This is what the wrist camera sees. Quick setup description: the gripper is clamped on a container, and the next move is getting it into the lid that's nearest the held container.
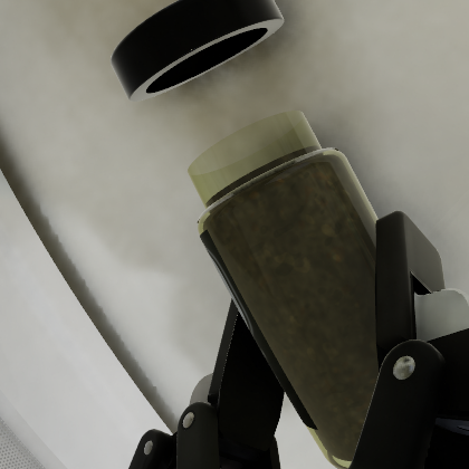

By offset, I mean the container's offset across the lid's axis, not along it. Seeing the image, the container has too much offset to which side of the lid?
The left
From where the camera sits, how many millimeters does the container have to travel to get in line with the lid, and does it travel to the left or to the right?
0.9 mm, to the right
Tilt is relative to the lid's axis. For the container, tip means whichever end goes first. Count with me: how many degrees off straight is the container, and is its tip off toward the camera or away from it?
15 degrees, away from the camera.
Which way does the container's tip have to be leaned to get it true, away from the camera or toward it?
Toward
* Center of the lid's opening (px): [206, 60]
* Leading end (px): [245, 144]
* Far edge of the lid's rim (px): [210, 68]
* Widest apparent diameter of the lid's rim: 136 px
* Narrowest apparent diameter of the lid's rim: 20 px
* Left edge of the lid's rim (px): [146, 93]
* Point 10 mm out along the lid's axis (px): [224, 94]
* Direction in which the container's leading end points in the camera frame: [-0.46, -0.89, -0.03]
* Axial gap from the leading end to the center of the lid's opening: 0.0244 m
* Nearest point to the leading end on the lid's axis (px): [249, 143]
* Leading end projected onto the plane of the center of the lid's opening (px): [204, 63]
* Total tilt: 15°
